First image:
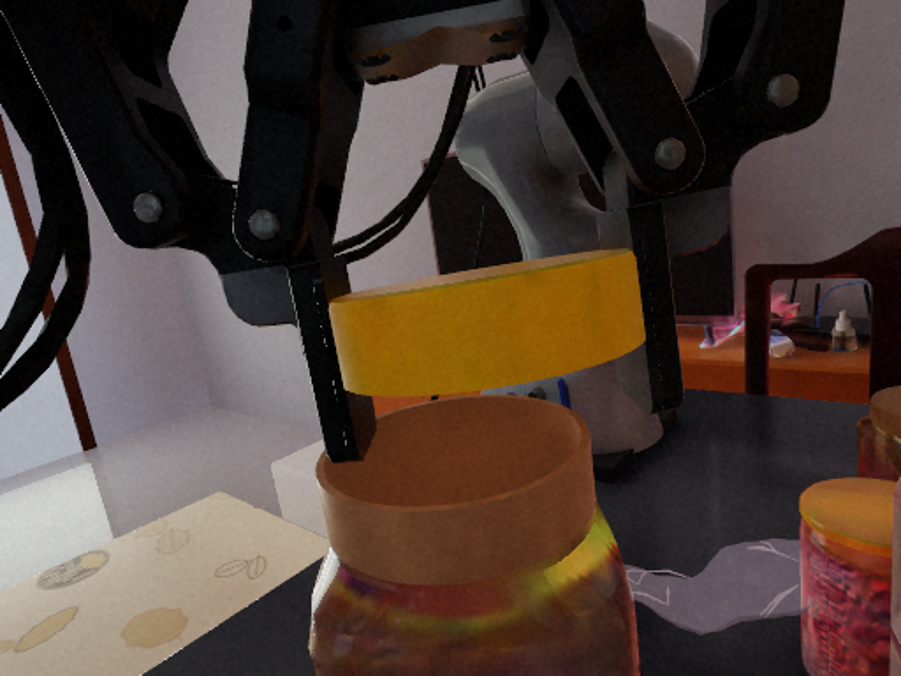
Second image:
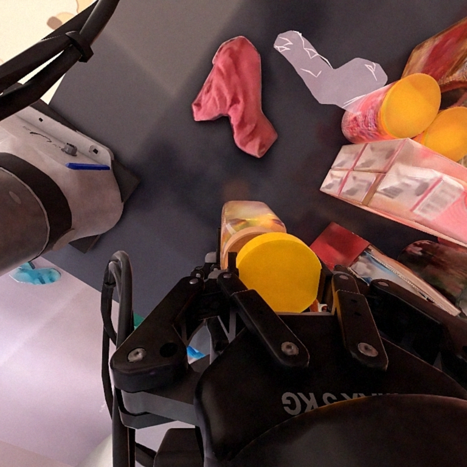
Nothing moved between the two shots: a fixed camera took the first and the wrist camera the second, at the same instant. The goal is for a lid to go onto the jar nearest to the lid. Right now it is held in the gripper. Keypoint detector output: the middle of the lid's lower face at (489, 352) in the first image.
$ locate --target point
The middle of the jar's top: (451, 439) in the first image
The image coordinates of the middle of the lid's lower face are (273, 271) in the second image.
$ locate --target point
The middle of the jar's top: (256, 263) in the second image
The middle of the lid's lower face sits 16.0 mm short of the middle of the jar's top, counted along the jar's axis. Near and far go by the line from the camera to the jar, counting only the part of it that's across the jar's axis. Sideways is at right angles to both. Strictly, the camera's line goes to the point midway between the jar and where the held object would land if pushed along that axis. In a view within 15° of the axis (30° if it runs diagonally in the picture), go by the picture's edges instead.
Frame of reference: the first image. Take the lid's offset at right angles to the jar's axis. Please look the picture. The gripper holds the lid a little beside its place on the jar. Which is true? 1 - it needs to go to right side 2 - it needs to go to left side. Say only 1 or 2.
2
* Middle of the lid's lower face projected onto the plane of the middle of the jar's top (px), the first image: (499, 428)
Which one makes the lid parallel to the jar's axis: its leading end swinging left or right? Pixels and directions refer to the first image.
Left
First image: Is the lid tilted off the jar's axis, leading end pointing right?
Yes
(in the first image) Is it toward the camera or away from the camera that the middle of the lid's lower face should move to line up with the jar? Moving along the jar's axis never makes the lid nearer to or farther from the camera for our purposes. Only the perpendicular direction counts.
Toward
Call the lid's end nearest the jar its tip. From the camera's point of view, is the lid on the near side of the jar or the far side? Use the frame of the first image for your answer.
The far side.
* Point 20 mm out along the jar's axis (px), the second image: (261, 276)
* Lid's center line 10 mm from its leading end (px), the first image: (481, 302)
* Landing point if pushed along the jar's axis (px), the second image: (269, 261)
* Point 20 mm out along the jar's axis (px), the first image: (436, 342)
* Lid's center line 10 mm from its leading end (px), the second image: (276, 277)
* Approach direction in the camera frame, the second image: [-0.04, -0.34, 0.94]
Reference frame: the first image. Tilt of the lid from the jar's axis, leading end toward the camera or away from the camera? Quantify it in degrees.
Toward, 3.7°
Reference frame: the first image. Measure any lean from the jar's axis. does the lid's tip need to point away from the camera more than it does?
yes
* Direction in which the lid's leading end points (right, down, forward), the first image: [0.17, 0.98, 0.14]
